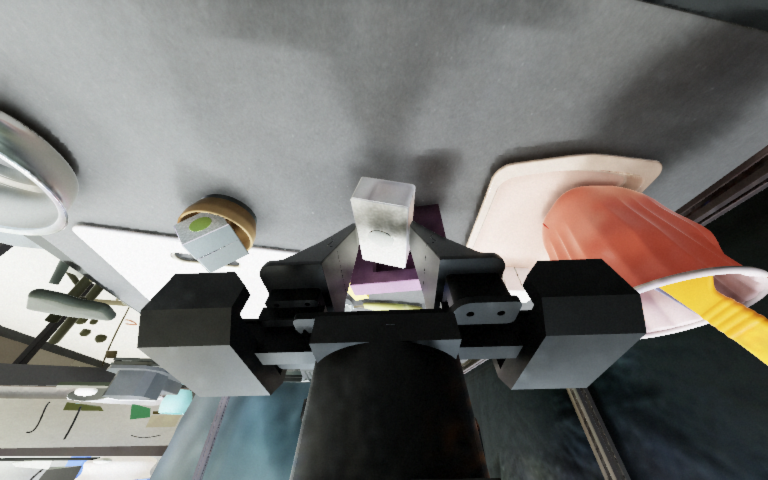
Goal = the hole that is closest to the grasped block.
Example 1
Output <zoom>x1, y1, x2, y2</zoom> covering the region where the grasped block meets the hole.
<zoom>330, 160, 480, 310</zoom>
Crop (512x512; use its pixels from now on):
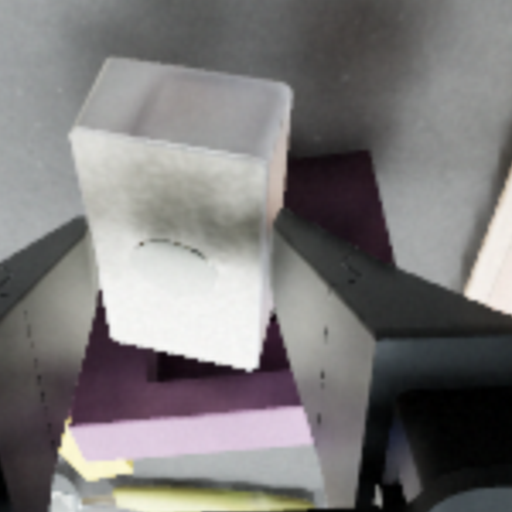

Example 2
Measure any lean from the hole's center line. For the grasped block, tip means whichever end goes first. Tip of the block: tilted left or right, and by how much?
Left by 6°

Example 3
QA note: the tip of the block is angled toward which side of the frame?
Left

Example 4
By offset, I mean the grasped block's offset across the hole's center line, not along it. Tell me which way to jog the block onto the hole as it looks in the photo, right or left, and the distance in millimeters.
Right, 7.2 millimeters

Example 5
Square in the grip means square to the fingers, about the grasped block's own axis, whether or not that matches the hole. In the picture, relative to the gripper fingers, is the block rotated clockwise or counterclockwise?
It's rotated clockwise.

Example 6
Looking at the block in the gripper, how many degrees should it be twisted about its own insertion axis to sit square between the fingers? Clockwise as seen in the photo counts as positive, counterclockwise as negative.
-16°

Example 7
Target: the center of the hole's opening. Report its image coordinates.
(225, 333)

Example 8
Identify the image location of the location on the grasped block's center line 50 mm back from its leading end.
(186, 182)

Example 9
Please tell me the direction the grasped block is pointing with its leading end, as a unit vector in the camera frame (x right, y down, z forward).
[0.04, 0.59, 0.80]

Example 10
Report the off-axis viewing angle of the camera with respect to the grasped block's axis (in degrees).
33°

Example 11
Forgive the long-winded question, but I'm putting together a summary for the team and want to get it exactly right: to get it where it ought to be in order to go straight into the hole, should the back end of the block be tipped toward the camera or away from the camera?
Away

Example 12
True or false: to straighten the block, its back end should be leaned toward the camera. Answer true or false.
false

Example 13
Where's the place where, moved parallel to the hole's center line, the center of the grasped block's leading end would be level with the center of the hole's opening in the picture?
(200, 349)

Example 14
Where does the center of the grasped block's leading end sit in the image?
(193, 321)

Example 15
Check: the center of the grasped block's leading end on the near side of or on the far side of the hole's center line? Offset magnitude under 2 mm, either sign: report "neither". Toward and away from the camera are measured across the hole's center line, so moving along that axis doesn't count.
Near side

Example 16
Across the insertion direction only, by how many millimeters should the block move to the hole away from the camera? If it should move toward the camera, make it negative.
+3.3 mm

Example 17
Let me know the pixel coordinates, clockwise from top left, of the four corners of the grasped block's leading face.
(137, 273), (273, 301), (255, 372), (111, 340)

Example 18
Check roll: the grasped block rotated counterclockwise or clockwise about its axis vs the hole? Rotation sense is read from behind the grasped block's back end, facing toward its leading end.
Clockwise

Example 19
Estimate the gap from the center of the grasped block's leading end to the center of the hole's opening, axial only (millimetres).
12.1 mm
